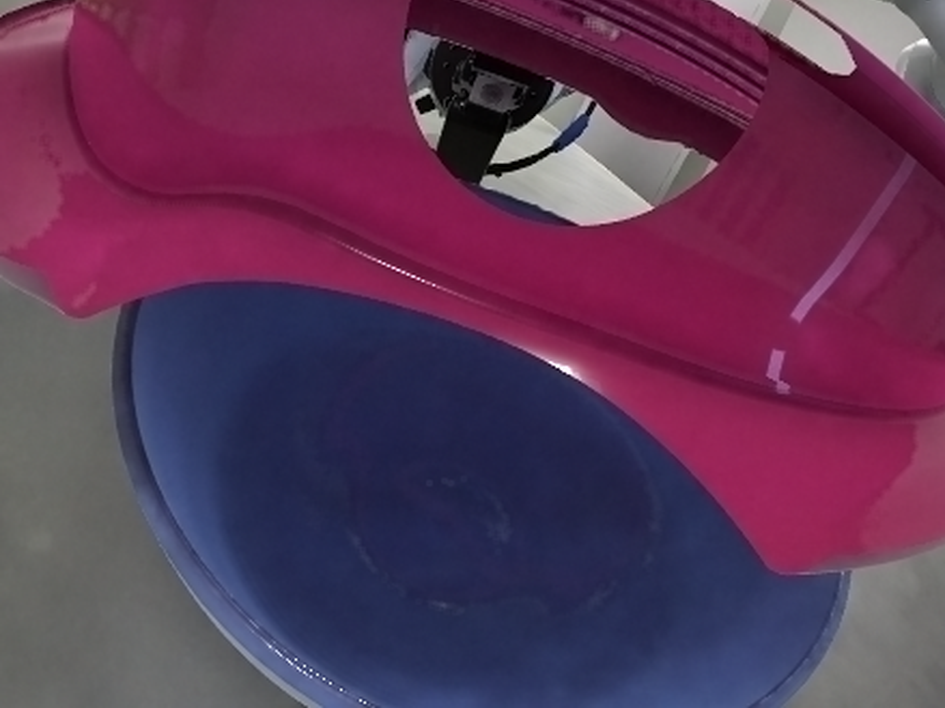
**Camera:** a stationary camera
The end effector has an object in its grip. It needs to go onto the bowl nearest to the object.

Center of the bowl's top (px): (551, 335)
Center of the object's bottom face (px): (543, 133)
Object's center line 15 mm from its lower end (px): (575, 61)
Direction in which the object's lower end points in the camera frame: [-0.40, 0.81, 0.43]
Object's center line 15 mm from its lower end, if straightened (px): (577, 62)
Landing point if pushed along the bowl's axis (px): (480, 270)

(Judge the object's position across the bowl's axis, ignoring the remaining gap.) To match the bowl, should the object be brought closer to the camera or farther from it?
Closer

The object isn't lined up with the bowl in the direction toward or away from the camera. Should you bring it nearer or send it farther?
Nearer

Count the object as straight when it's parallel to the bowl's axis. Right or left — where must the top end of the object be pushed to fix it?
It must be pushed to the right.
